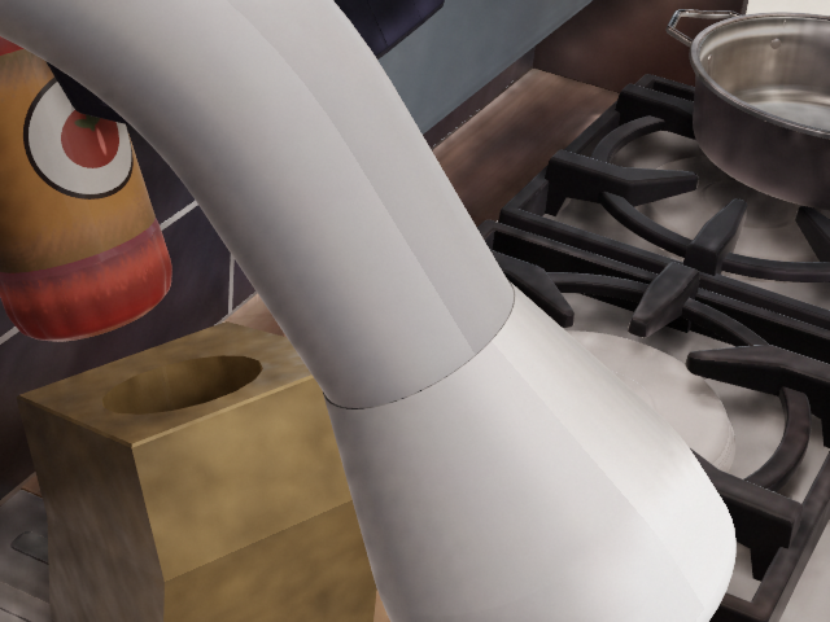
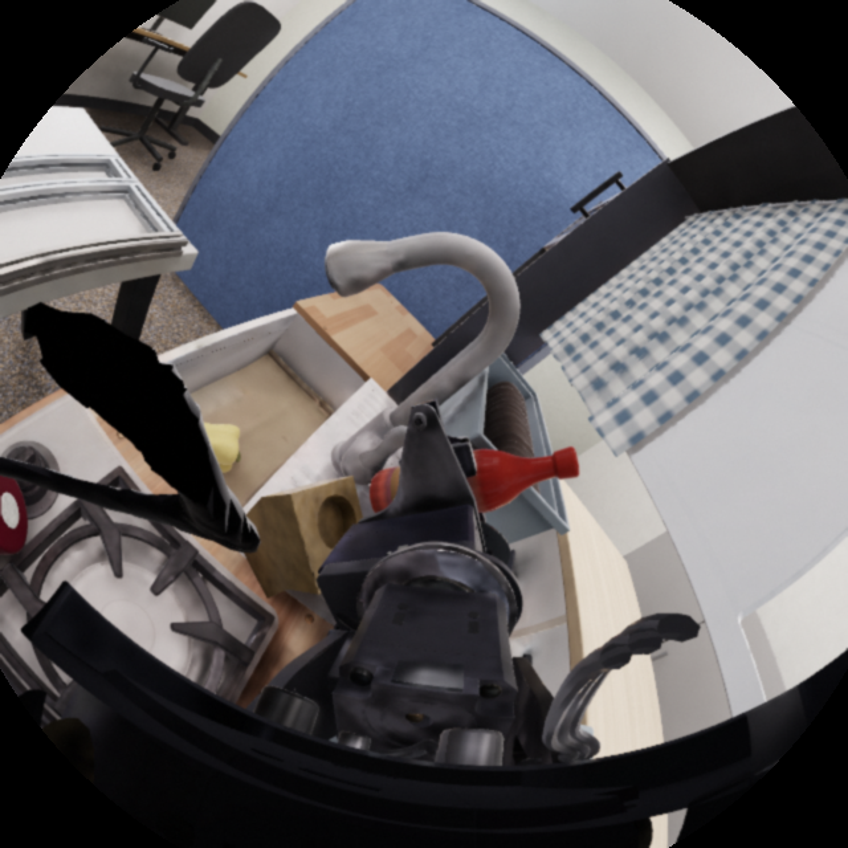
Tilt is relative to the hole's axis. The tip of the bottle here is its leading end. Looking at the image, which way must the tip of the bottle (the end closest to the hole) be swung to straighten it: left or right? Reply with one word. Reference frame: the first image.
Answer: left
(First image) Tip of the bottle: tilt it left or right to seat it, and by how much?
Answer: Left by 4.4°
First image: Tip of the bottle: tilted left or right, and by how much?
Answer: Right by 4.4°
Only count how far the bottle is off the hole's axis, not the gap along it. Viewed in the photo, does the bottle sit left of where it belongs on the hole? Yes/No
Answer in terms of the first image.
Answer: Yes
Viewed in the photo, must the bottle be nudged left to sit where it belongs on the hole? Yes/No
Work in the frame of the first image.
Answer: No
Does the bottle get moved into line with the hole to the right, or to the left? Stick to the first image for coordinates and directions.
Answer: right
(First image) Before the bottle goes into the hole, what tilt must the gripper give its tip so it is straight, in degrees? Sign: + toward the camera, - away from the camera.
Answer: +2.6°
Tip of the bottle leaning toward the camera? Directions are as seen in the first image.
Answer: No
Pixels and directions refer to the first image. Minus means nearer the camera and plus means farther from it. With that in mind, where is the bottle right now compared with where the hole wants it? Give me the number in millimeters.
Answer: -15.7 mm
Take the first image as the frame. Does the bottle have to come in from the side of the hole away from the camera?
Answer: No
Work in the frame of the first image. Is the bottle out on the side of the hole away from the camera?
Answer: No
